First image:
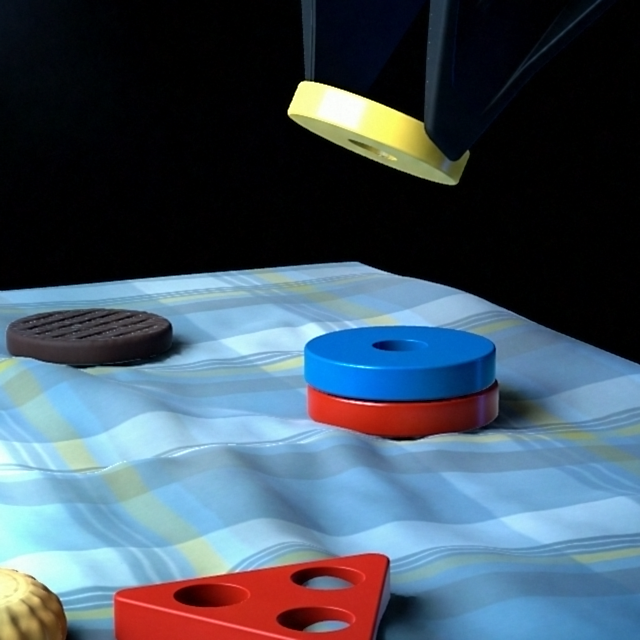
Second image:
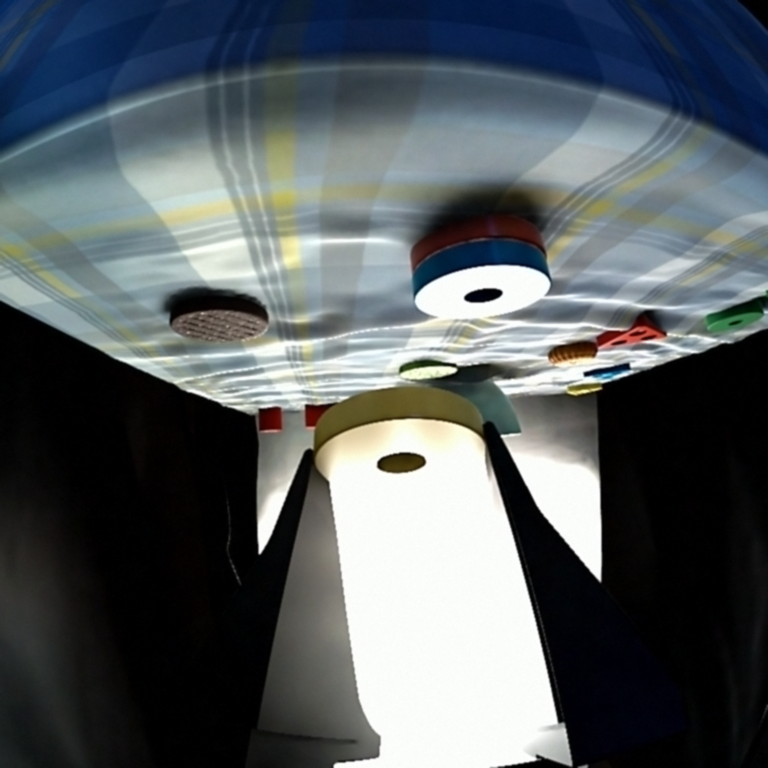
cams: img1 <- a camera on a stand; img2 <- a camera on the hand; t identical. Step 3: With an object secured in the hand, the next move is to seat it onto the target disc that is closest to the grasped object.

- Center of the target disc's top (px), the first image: (399, 345)
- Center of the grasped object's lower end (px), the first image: (371, 149)
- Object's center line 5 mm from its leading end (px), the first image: (379, 130)
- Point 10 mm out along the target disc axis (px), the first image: (399, 303)
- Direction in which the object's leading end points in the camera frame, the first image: [-0.38, 0.92, -0.03]
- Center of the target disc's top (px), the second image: (483, 295)
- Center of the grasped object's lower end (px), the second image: (399, 434)
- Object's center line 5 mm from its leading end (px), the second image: (400, 451)
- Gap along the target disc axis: 41.7 mm
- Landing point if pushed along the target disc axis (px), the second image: (386, 289)
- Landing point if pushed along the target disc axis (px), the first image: (372, 316)
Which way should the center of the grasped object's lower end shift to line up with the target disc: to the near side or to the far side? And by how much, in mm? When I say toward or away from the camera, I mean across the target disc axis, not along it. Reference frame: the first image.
31.8 mm to the near side
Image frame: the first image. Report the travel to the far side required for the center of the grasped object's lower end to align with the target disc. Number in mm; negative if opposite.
-31.8
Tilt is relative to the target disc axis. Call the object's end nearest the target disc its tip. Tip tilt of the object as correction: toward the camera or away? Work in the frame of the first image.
As correction, the tip should be tilted 14° away from the camera.
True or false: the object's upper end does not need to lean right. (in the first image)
true
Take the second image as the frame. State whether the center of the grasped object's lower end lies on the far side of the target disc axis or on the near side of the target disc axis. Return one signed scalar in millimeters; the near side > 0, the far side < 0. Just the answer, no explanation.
14.8
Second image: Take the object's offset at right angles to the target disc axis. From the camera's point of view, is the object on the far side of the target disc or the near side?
The near side
